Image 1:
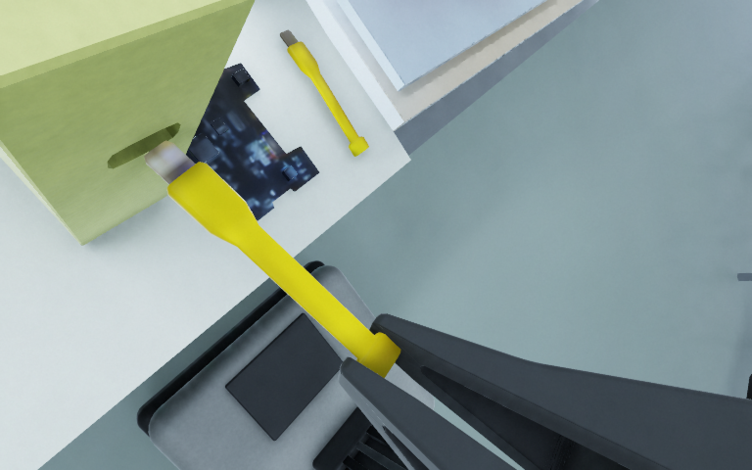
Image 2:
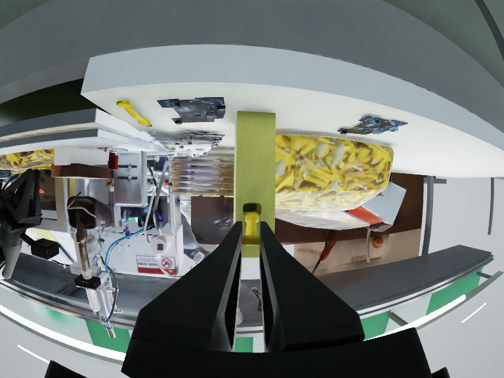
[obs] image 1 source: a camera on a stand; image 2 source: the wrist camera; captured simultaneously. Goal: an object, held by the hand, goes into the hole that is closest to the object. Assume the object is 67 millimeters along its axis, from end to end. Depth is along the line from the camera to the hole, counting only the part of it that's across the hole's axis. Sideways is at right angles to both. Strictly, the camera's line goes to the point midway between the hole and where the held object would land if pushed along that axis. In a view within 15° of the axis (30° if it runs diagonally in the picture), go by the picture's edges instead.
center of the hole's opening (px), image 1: [145, 145]
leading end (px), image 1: [155, 148]
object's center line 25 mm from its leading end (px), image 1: [251, 239]
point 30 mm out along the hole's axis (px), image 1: [240, 264]
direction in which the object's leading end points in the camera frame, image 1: [-0.68, -0.70, -0.21]
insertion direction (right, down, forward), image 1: [-0.55, -0.80, -0.23]
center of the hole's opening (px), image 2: [252, 209]
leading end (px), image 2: [252, 213]
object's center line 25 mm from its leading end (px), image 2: [251, 221]
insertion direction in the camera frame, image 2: [-0.12, -0.01, 0.99]
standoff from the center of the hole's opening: 2.1 mm
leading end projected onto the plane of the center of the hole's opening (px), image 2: [251, 213]
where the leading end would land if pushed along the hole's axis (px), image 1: [147, 139]
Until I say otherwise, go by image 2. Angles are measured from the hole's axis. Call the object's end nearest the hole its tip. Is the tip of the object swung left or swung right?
It's swung right.
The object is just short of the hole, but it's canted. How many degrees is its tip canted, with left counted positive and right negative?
-7°
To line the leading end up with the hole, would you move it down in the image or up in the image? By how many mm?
up, 3.4 mm
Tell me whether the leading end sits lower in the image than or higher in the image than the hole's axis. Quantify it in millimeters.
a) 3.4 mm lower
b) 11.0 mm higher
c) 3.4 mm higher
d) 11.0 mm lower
a
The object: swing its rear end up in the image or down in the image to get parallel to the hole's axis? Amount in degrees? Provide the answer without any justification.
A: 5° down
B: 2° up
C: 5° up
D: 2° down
C
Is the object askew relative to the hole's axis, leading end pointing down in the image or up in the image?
up
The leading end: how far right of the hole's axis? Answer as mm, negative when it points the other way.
-0.4
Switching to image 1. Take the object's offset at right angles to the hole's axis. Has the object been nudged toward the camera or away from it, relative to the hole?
Toward it
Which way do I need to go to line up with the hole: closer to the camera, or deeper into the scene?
Deeper into the scene.
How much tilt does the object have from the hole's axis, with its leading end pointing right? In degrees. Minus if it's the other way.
-8
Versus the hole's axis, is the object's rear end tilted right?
yes
